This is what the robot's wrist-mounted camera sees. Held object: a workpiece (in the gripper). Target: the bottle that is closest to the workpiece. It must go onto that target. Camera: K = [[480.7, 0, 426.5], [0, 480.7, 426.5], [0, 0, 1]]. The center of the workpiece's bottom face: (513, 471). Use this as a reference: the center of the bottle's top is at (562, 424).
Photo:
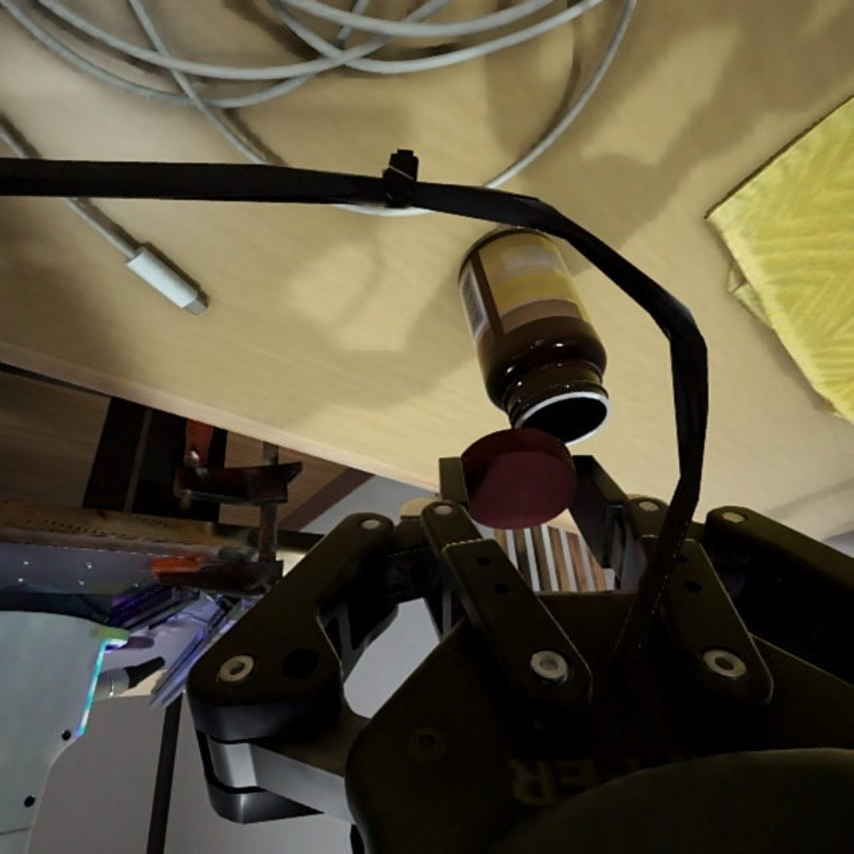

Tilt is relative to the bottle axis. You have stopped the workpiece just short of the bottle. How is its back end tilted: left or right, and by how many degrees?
Left, 2°
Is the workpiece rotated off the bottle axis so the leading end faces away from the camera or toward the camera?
away
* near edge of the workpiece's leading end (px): (497, 430)
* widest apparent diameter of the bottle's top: 102 px
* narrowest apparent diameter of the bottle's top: 49 px
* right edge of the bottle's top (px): (612, 408)
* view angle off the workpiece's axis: 47 degrees
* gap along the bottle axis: 13.1 mm
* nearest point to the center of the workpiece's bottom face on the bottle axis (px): (574, 455)
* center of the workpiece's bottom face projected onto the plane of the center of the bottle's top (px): (504, 440)
